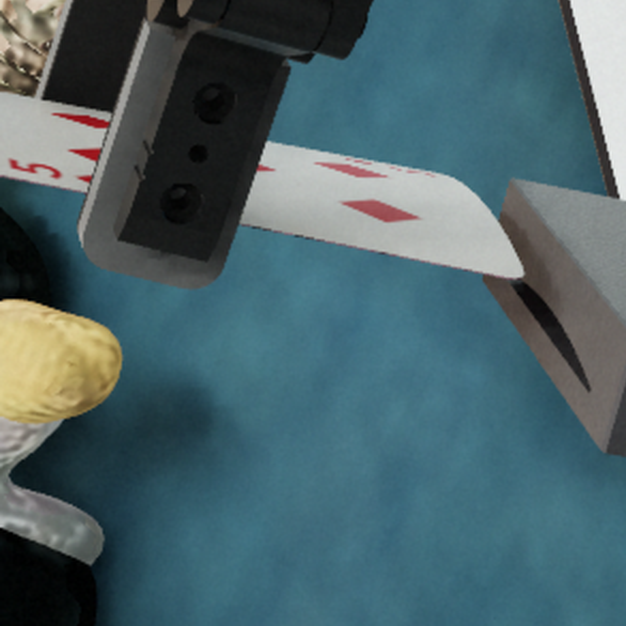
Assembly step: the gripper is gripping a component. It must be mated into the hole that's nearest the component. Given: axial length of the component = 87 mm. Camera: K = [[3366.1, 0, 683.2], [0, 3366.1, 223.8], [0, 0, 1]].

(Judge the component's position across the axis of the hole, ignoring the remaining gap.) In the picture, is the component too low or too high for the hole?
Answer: It's too high in the picture.

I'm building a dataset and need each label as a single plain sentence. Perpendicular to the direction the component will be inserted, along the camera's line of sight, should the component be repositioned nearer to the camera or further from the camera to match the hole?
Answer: It should be repositioned nearer to the camera.
